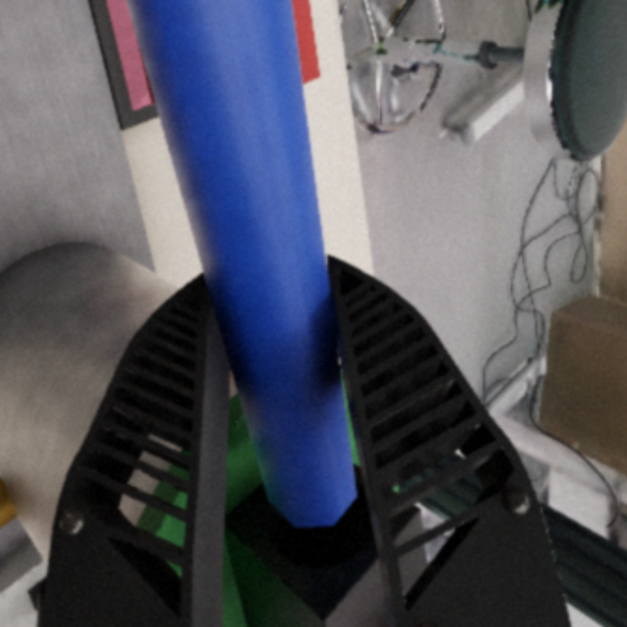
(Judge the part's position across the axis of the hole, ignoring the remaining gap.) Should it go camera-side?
No.
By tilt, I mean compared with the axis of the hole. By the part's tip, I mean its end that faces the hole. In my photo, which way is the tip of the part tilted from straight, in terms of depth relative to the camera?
Away from the camera
